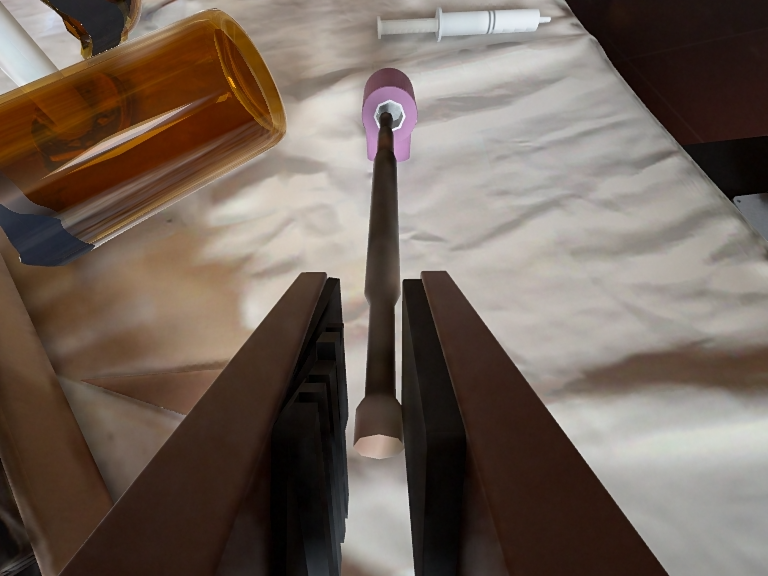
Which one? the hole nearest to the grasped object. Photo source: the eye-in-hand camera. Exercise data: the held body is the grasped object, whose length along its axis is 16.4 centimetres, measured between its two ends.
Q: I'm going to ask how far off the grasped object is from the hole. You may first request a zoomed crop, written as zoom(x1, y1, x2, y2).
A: zoom(340, 60, 440, 160)
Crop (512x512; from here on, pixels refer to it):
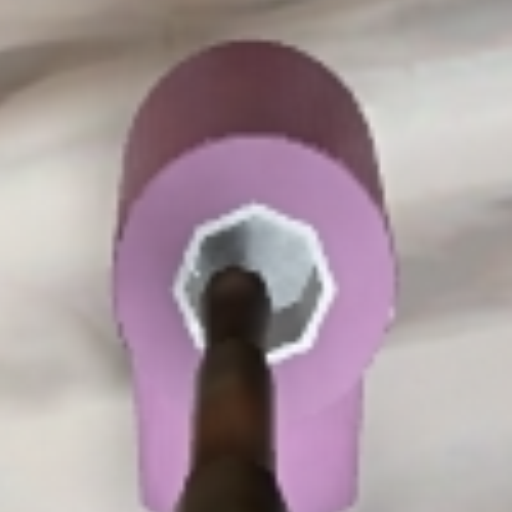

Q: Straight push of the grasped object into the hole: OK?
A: Yes. It's lined up and straight, so guide it straight in.

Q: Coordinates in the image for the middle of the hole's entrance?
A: (254, 289)

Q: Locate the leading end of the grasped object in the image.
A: (235, 298)

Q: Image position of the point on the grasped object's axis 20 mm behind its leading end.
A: (234, 378)

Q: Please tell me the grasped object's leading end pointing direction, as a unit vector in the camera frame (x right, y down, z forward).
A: [0.01, -0.67, 0.74]

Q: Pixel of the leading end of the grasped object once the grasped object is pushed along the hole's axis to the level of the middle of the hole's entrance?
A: (235, 288)
